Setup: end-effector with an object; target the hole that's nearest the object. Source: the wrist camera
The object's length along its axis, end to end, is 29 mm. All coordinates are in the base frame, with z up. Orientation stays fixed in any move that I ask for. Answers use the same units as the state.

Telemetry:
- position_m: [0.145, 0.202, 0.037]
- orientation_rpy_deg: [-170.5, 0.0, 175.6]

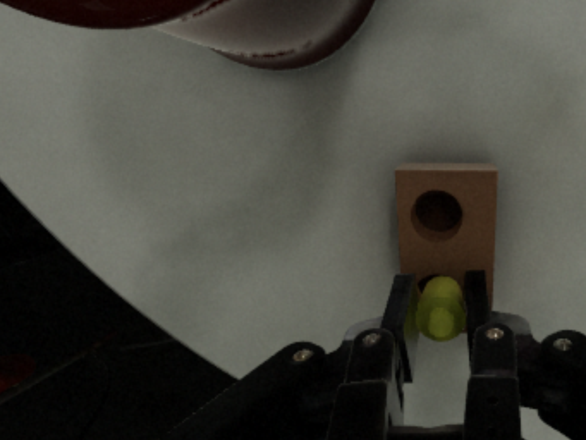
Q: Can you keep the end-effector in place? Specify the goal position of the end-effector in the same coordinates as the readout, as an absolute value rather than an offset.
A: [0.145, 0.202, 0.037]
